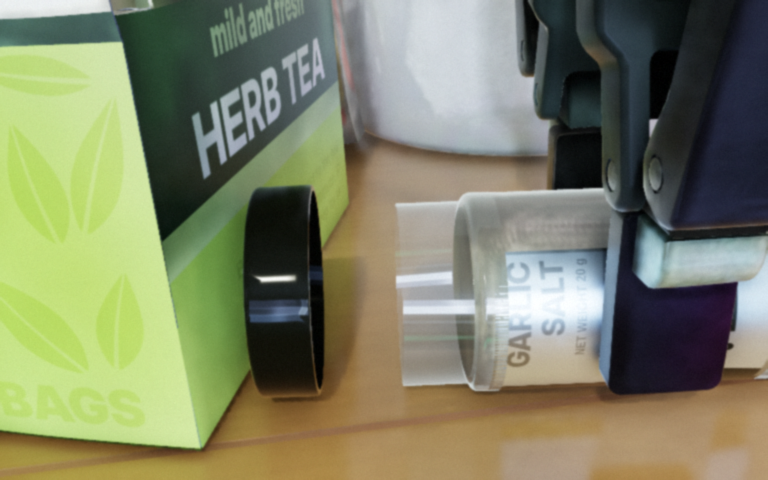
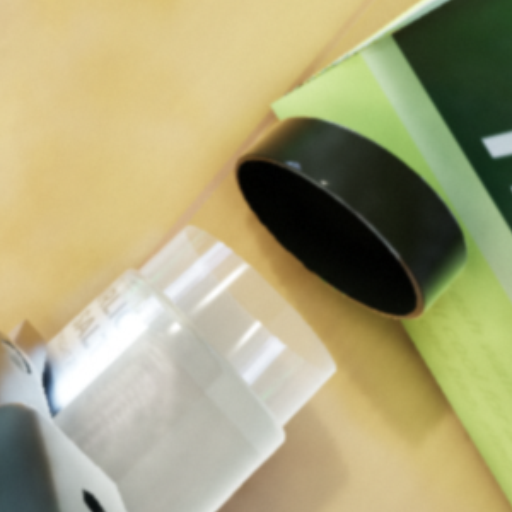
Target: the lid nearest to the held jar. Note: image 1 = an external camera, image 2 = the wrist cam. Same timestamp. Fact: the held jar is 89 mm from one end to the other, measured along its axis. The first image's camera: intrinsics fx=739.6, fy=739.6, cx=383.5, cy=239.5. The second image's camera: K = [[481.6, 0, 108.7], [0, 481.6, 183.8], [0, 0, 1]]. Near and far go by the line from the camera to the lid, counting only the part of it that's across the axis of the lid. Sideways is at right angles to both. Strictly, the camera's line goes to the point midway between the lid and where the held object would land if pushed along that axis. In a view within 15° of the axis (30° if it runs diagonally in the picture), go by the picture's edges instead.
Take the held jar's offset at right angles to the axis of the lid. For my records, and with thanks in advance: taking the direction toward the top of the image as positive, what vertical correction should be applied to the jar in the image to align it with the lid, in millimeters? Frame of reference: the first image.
+1.7 mm
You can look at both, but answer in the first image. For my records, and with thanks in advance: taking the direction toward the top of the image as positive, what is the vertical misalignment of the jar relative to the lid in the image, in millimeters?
-1.7 mm
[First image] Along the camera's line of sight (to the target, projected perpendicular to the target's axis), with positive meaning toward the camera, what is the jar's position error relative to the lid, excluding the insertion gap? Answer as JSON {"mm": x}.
{"mm": -1.3}
